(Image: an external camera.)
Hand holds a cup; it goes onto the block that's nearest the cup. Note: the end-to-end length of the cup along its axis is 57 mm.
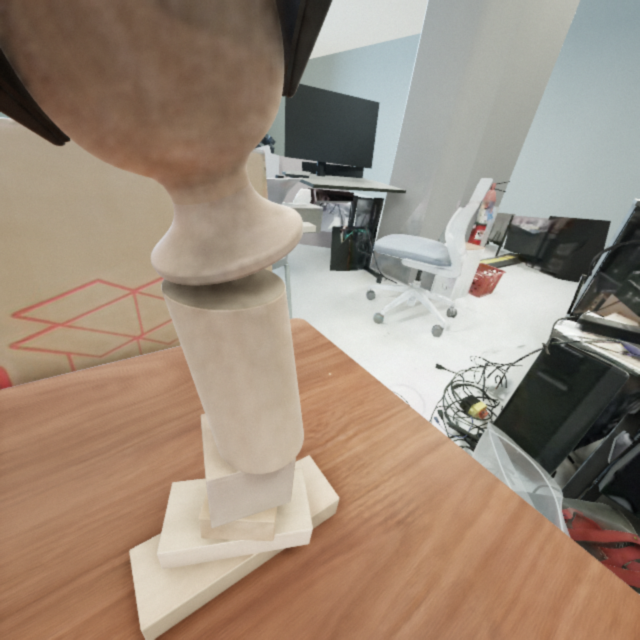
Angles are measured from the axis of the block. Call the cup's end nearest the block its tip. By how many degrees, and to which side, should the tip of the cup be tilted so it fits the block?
17.9° to the left

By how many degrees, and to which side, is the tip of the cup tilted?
17.9° to the right

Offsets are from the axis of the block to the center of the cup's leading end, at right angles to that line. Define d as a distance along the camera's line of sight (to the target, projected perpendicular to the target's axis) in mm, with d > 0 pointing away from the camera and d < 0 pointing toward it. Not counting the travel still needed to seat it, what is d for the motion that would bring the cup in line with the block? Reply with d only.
-8.7

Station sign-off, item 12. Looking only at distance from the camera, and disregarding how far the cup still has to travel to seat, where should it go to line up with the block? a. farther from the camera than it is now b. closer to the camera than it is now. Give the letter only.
b

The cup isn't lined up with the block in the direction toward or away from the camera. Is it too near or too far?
Too far

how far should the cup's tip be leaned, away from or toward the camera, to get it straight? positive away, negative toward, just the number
-6.6°

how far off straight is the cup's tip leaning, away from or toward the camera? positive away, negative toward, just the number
+6.6°

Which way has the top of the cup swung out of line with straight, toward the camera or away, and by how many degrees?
Toward the camera, 6.6°

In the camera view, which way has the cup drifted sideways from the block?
To the right
